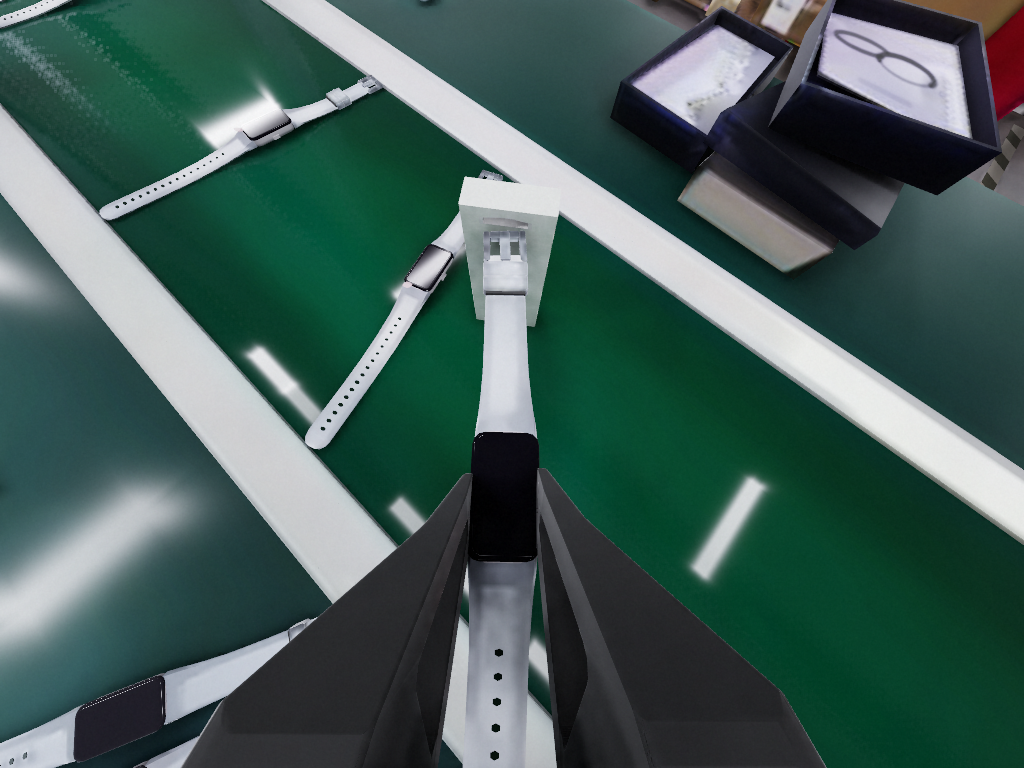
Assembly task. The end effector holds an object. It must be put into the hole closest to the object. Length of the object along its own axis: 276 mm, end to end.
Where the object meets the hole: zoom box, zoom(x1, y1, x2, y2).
zoom(360, 200, 570, 410)
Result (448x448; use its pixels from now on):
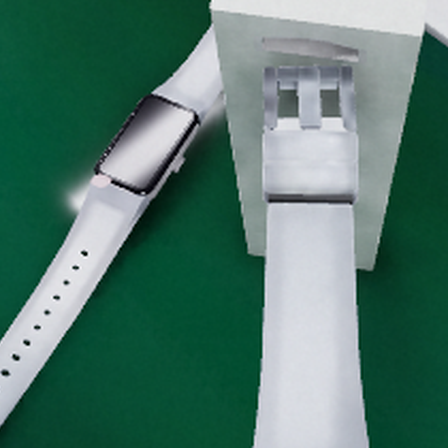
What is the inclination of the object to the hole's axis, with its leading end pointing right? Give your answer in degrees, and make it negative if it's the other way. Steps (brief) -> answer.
Leading end at (309, 66)
50 mm back along its center line: (306, 260)
If it were straight, that would be at (275, 259)
The difference has a component of 29.8 px right
At about 4.89 px/mm, that's 29.8 / 4.89 = 6.1 mm
Its tail end leans asin(6.1 / 50) = 7° that way, so its leading end points left
=> -7
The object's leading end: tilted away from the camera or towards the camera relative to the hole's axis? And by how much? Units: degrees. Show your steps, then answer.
If it were straight, the object would be seen about 47° from end-on
It's seen about 45° from end-on
Its tail end leans 47 - 45 = 2° towards the camera, so its leading end points away from the camera
=> Away, 2°
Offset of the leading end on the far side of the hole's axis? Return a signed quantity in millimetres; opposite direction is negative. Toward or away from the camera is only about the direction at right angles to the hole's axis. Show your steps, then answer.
Leading end at (309, 66), hole at (310, 47)
Gap along the axis ≈ 1.9 mm
Pushed straight in, it lands at (310, 60)
Its miss has a component of 12.2 px away from the camera
Scale that way ≈ 3.44 px/mm
Offset = 12.2 / 3.44 = 3.5 mm
=> 3.5
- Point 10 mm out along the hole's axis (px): (303, 83)
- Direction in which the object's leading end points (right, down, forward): [0.00, -0.95, 0.32]
